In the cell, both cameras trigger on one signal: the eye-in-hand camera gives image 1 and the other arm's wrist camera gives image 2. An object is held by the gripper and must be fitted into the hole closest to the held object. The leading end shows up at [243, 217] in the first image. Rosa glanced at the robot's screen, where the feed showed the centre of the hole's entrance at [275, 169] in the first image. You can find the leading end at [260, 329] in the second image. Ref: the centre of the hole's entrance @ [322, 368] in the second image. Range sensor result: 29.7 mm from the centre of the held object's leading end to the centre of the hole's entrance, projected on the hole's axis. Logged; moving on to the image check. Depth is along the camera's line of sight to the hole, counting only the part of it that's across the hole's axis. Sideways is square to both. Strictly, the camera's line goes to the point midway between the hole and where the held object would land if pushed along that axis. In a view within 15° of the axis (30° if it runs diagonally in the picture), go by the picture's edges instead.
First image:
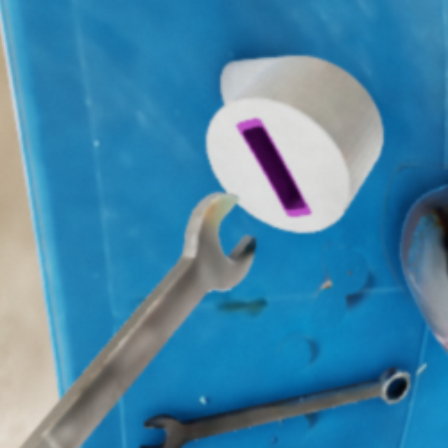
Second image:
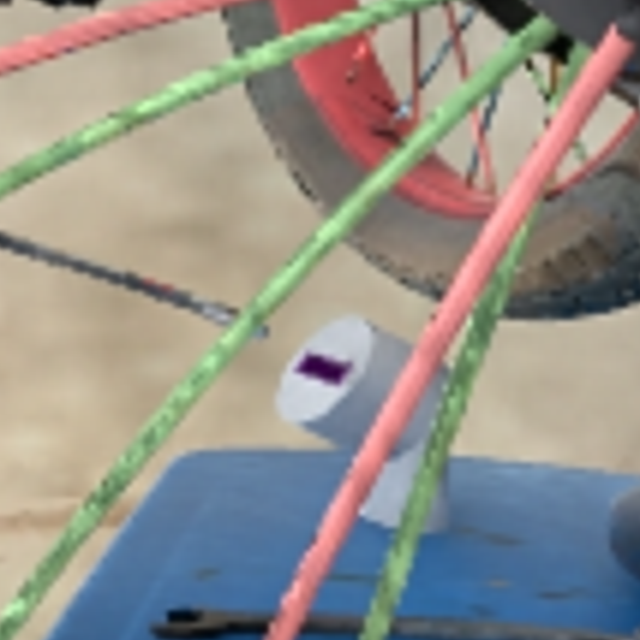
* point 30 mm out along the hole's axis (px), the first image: [233, 219]
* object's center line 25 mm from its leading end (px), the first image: [198, 270]
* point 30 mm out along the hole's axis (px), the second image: [254, 336]
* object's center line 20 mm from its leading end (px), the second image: [211, 310]
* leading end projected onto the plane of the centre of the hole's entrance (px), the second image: [327, 361]
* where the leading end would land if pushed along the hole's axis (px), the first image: [283, 167]
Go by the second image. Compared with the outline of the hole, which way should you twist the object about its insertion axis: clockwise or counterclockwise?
Twist it counterclockwise.
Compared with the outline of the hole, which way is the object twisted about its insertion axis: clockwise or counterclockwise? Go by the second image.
It's twisted clockwise.
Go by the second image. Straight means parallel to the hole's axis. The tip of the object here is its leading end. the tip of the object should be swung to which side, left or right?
left
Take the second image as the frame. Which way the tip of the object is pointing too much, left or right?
It points too much to the right.
